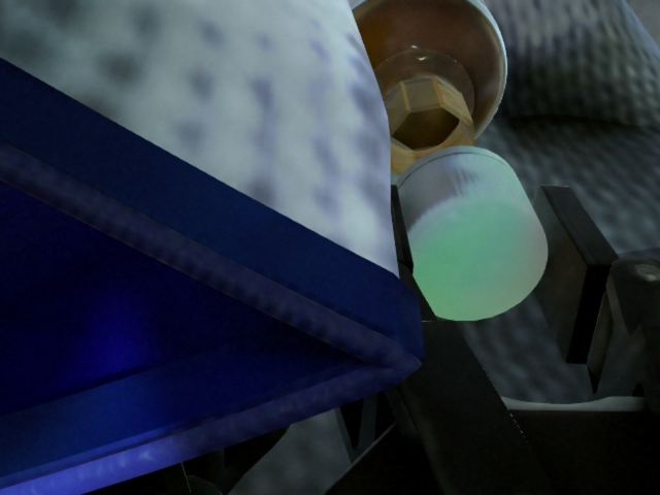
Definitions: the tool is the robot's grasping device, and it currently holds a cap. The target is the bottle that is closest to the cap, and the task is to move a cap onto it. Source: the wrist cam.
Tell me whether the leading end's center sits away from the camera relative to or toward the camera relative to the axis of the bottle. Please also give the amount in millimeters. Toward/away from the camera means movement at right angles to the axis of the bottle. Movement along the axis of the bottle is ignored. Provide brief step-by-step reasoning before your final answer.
Leading end at (453, 205), bottle at (430, 146)
Gap along the axis ≈ 38.2 mm
Pushed straight on, it lands at (435, 137)
Its miss has a component of 7.5 px toward the camera
Scale that way ≈ 3.37 px/mm
Offset = 7.5 / 3.37 = 2.2 mm
Answer: toward, 2.2 mm
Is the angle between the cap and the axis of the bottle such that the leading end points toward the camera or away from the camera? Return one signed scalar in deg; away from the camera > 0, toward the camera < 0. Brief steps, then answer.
Leading end at (453, 205)
20 mm back along its center line: (466, 256)
If it were straight, that would be at (466, 251)
The difference has a component of 5.0 px away from the camera
At about 4.05 px/mm, that's 5.0 / 4.05 = 1.2 mm
Its rear end leans asin(1.2 / 20) = 3° that way, so its leading end points toward the camera
Answer: -3
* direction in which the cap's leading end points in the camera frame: [0.00, -0.58, 0.82]
